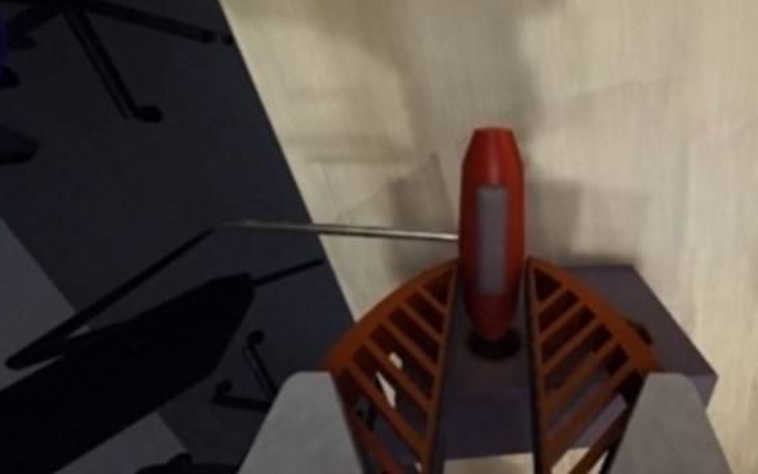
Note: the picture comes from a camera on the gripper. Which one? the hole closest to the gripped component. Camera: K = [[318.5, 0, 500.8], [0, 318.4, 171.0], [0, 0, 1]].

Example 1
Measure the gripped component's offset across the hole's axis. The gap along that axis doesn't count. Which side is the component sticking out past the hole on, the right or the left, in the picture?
left
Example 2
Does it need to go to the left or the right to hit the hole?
right
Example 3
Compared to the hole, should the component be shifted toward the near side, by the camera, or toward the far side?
Toward the far side, 8.7 mm.
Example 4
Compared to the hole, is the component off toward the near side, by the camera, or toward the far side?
Toward the near side, 8.7 mm.
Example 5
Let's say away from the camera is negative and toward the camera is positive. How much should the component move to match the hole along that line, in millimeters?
-8.7 mm
